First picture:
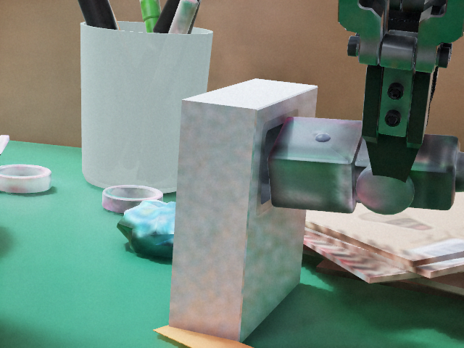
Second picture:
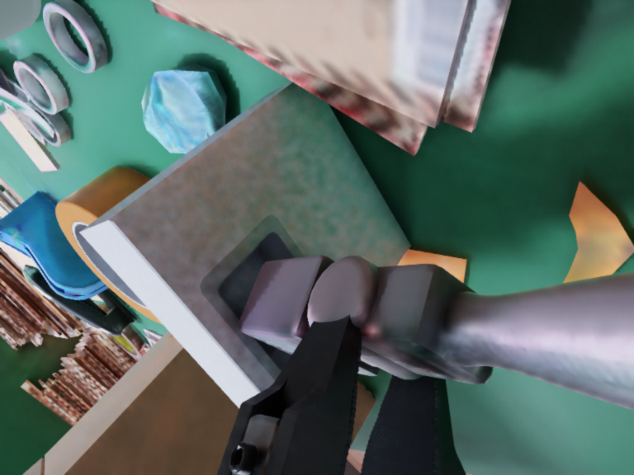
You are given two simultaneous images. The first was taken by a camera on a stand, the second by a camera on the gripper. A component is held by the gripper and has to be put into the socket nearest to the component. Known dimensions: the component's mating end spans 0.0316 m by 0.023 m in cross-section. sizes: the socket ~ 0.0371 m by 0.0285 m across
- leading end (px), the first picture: (278, 160)
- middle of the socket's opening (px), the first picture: (278, 160)
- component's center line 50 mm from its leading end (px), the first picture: (409, 170)
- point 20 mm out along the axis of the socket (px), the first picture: (328, 167)
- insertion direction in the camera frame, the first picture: [-0.93, -0.14, 0.33]
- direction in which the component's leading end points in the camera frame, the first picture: [-0.95, -0.08, 0.29]
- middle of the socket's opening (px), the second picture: (279, 301)
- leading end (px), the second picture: (287, 313)
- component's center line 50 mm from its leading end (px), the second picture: (405, 320)
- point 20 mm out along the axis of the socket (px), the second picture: (320, 301)
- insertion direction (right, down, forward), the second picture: [-0.65, 0.10, 0.75]
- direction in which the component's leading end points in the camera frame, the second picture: [-0.60, 0.10, 0.80]
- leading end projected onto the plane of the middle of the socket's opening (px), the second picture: (285, 313)
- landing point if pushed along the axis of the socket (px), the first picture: (274, 160)
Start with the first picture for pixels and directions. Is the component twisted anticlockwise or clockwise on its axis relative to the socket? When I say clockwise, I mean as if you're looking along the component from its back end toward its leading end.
anticlockwise
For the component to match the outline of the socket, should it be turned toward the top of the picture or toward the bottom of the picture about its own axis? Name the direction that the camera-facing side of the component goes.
up
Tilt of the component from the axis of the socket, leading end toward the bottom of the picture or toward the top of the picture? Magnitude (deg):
down, 4 degrees
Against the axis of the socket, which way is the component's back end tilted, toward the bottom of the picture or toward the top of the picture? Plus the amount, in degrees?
up, 4 degrees
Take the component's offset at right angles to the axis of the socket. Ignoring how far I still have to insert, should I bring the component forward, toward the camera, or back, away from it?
I should bring it back.
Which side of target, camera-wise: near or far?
Near.
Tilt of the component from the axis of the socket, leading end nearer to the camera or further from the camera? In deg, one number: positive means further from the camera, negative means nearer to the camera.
-2
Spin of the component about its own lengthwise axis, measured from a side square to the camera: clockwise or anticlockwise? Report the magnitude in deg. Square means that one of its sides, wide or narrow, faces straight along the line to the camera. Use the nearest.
anticlockwise, 34 degrees
